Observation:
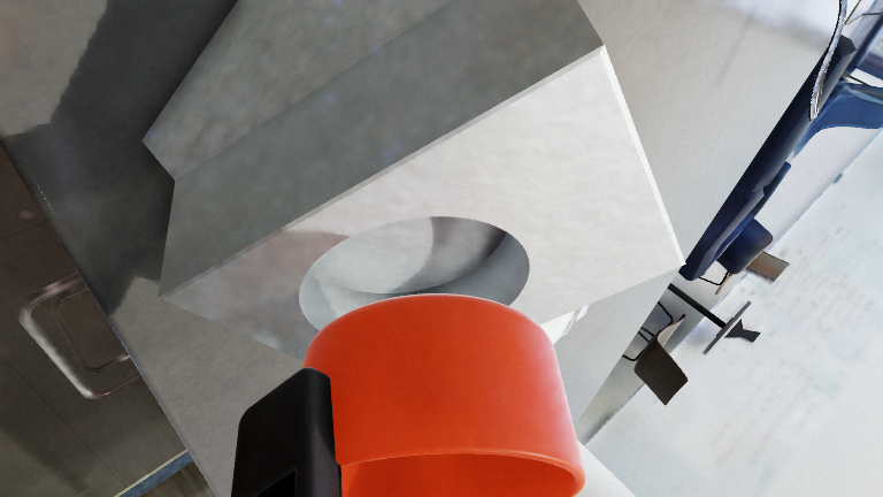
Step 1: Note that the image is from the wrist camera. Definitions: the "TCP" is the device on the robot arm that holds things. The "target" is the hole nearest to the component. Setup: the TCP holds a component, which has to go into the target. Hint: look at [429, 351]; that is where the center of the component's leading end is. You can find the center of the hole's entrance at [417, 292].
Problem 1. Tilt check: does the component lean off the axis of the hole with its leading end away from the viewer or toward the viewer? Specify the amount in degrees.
Away, 1°

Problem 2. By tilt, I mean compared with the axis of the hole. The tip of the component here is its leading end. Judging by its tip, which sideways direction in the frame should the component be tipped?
Left

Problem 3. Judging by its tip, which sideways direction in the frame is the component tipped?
Right

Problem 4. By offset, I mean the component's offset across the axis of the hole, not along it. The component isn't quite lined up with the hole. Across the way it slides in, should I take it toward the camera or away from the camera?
away

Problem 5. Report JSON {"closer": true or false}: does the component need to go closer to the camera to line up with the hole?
{"closer": false}
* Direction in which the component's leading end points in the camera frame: [-0.05, -0.80, 0.60]
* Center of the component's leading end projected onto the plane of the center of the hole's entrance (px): [417, 281]
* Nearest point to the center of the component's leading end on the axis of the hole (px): [430, 360]
